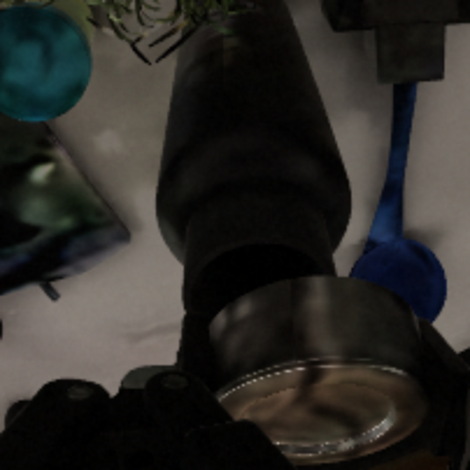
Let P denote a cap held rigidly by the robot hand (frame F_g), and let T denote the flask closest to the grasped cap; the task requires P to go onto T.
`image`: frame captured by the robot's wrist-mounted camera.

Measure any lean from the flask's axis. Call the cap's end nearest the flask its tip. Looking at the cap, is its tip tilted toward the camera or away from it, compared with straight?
toward
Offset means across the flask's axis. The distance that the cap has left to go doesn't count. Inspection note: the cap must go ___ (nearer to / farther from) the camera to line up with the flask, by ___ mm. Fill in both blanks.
Farther from, 8.2 mm
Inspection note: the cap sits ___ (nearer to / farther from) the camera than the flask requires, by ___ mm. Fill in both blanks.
Nearer to, 8.2 mm
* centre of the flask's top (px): (260, 298)
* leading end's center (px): (311, 342)
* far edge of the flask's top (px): (268, 351)
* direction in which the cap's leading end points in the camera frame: [0.02, -0.74, 0.67]
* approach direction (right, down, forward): [0.01, -0.63, 0.78]
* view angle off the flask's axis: 43°
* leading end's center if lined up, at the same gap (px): (266, 368)
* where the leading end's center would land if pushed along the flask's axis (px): (301, 273)
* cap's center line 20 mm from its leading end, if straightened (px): (320, 403)
